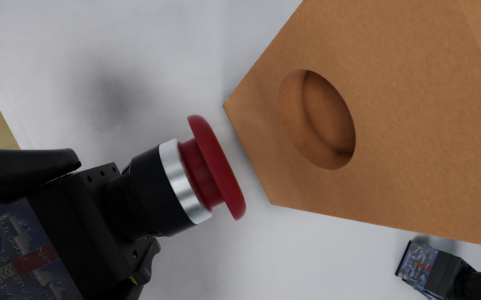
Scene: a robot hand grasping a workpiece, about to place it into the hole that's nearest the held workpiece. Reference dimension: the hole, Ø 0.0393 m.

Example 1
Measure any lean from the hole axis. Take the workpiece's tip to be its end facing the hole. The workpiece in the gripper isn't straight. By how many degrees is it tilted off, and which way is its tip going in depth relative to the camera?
12.8°, tip toward the camera

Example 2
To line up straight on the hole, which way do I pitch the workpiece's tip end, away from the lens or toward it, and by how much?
Away from the lens, 12.8°

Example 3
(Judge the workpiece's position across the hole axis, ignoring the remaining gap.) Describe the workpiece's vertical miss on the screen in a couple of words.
Too far up

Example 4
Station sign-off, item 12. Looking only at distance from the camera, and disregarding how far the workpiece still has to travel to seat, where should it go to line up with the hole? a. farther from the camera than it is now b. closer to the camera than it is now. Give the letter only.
b

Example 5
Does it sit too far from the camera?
Yes.
